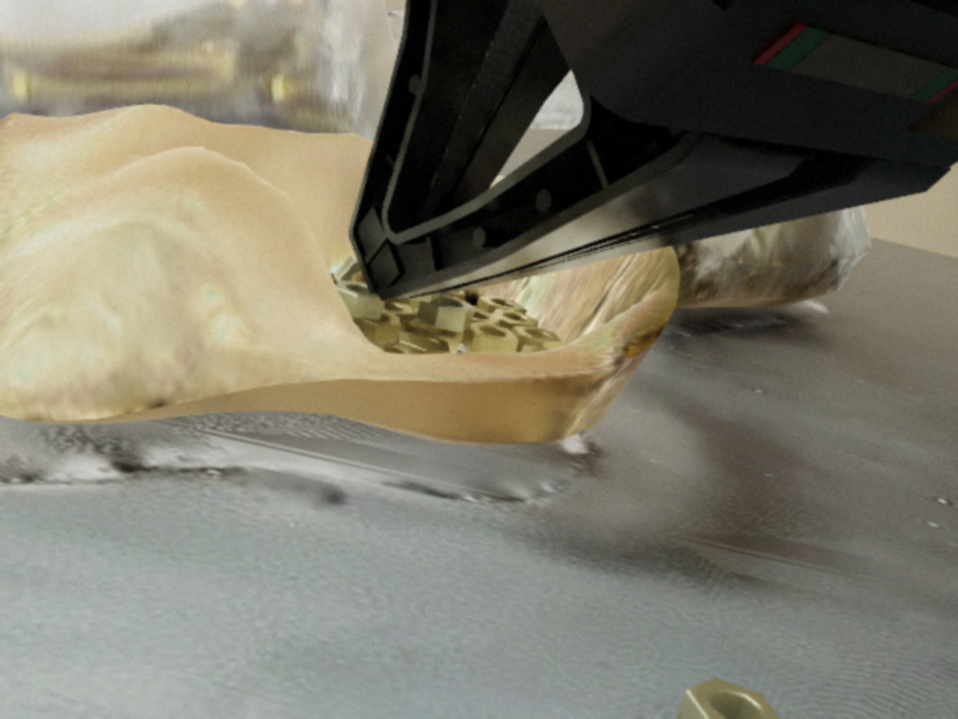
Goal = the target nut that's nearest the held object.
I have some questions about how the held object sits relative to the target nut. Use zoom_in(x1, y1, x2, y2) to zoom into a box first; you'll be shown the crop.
zoom_in(300, 240, 460, 400)
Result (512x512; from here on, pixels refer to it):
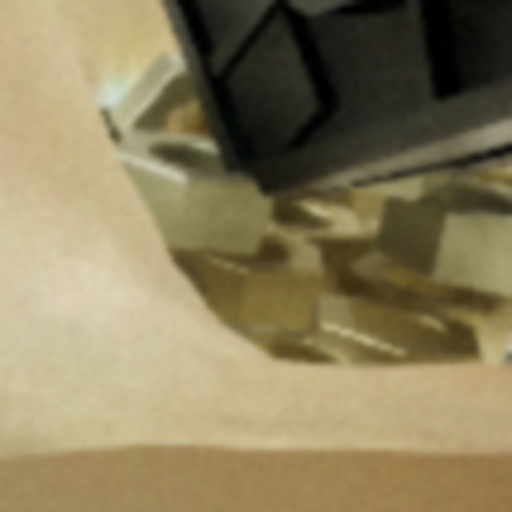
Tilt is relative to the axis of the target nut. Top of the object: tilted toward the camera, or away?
Toward
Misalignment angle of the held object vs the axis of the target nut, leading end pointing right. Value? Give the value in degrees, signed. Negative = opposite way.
-1
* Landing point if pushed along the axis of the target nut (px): (339, 257)
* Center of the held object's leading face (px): (360, 168)
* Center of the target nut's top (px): (400, 322)
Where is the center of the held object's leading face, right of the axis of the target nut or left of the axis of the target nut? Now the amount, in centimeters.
Left, 0.36 cm
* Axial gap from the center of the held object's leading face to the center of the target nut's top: 0.47 cm
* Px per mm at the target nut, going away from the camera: 5.8
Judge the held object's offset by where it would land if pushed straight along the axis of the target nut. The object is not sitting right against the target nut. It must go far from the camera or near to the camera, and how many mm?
Near to the camera, by 9.0 mm.
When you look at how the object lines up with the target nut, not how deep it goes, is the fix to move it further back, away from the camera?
No
